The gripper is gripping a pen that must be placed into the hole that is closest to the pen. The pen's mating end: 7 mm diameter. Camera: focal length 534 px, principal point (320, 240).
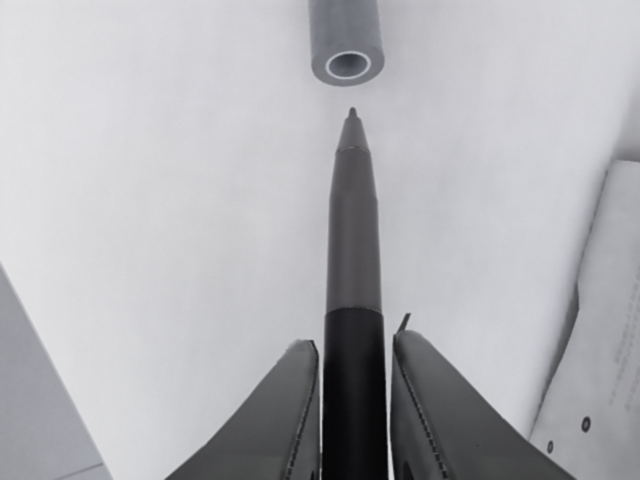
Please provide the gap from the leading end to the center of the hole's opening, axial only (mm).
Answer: 11.8 mm
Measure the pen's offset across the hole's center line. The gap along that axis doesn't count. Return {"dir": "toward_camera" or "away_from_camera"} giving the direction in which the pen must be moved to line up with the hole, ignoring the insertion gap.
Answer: {"dir": "away_from_camera"}
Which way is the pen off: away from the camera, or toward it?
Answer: toward
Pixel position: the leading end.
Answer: (352, 107)
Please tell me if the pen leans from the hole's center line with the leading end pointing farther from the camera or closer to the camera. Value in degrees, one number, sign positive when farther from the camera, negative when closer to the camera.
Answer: 8.6
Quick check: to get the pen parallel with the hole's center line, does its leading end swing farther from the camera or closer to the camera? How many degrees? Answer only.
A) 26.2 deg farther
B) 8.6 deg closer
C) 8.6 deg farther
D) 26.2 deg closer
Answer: B
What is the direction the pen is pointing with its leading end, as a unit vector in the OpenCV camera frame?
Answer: [0.02, -0.90, 0.43]
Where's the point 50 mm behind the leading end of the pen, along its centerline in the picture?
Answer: (354, 358)
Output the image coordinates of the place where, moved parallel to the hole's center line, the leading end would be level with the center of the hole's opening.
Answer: (348, 57)
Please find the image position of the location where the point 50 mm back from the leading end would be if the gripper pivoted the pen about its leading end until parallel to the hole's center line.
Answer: (375, 364)
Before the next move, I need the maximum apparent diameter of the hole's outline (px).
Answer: 39 px
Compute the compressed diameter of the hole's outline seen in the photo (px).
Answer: 23 px
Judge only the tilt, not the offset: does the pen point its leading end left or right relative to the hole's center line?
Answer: Right
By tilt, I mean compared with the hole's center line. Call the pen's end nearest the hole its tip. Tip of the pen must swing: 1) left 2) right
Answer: 1
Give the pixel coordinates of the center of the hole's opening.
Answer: (348, 65)
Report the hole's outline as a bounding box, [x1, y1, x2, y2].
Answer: [329, 53, 367, 77]
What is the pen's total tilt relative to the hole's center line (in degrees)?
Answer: 9.3 deg
